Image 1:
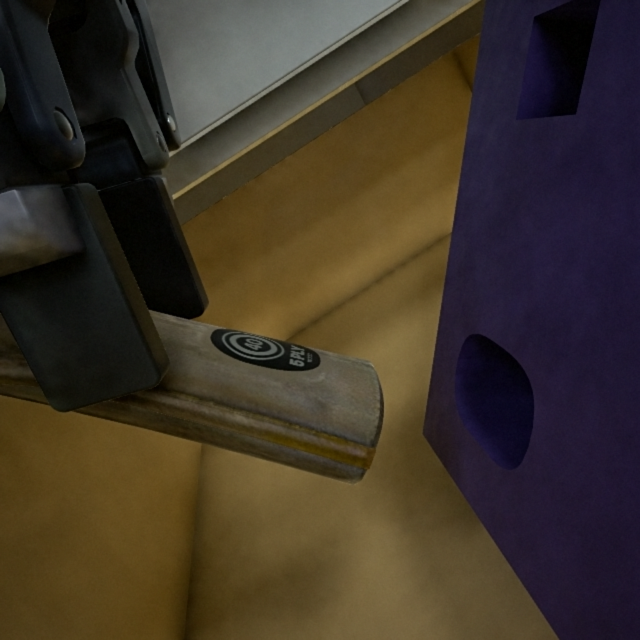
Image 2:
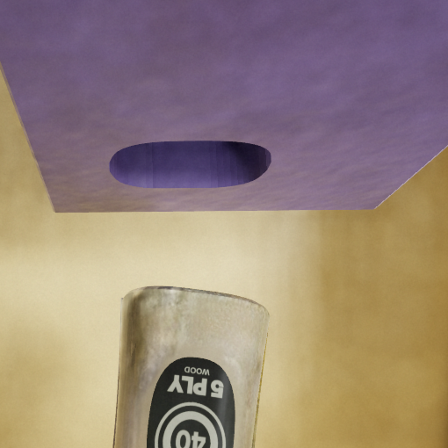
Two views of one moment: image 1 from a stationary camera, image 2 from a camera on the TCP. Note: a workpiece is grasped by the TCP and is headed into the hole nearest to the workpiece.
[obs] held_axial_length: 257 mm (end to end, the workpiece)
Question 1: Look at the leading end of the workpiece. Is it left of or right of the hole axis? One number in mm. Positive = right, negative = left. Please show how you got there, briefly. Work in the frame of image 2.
Leading end at [194, 308], hole at [190, 166]
Gap along the axis ≈ 32.3 mm
Pushed straight in, it lands at [189, 174]
Its miss has a component of 1.0 px left
Scale that way ≈ 4.24 px/mm
Offset = 1.0 / 4.24 = 0.2 mm
Answer: -0.2
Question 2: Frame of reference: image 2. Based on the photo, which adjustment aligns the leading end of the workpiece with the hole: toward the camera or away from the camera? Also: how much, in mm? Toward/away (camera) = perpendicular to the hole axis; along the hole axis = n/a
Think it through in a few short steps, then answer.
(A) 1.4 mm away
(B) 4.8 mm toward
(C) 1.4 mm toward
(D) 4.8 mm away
Image 2: leading end at [194, 308], hole at [190, 166]
Image 1: leading end at [366, 419], hole at [488, 397]
Let g be the gap along the axis, d the offset away from image 2's camera, and s the offset to the right in image 2
s ≈ -0.2 mm
In image 2 it looks 31.8 mm out along the axis: 0.93 g + 0.37 d = 31.8
In image 1 it looks 4.3 mm across the axis (down is positive): 0.91 d + 0.41 s = 4.3
Solving: g = 32.3 mm, d = 4.8 mm
Answer: B
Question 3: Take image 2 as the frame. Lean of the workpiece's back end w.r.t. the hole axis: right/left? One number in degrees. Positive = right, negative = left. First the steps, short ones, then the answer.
Leading end at [194, 308]
20 mm back along its center line: [184, 395]
If it were straight, that would be at [198, 400]
The difference has a component of 13.7 px left
At about 4.69 px/mm, that's 13.7 / 4.69 = 2.9 mm
Its back end leans asin(2.9 / 20) = 8° that way, so its leading end points right
Answer: -8
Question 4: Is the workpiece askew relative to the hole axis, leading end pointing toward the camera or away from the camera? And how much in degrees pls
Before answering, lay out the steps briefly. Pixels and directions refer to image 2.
If it were straight, the workpiece would be seen about 81° from end-on
It's seen about 67° from end-on
Its back end leans 81 - 67 = 14° toward the camera, so its leading end points away from the camera
Answer: 14° away
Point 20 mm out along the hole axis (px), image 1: [415, 400]
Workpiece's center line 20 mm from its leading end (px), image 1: [289, 399]
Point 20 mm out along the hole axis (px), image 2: [193, 250]
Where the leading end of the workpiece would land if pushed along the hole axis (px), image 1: [485, 414]
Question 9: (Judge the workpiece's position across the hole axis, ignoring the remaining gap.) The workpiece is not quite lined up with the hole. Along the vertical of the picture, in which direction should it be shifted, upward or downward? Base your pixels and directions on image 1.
Upward
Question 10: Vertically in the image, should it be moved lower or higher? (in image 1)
Higher
